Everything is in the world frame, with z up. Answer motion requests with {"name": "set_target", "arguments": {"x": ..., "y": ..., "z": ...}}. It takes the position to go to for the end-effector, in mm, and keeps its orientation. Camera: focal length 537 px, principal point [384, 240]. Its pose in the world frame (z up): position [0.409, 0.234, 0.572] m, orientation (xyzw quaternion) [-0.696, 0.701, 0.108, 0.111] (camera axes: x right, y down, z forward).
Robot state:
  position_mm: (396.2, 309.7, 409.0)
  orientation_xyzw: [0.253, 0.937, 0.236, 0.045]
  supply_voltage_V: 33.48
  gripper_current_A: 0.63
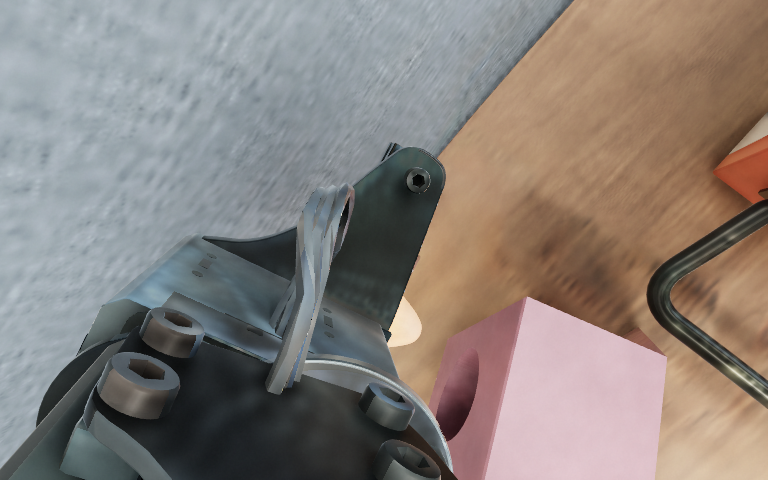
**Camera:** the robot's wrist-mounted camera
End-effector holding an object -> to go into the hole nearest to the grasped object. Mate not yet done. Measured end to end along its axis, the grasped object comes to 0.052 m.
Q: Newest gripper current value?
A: 0.63 A

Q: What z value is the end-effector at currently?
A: 409.0 mm

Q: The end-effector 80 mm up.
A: {"name": "set_target", "arguments": {"x": 396.2, "y": 309.7, "z": 489.0}}

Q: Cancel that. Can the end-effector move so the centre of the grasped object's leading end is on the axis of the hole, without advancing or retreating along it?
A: {"name": "set_target", "arguments": {"x": 381.5, "y": 320.0, "z": 401.6}}
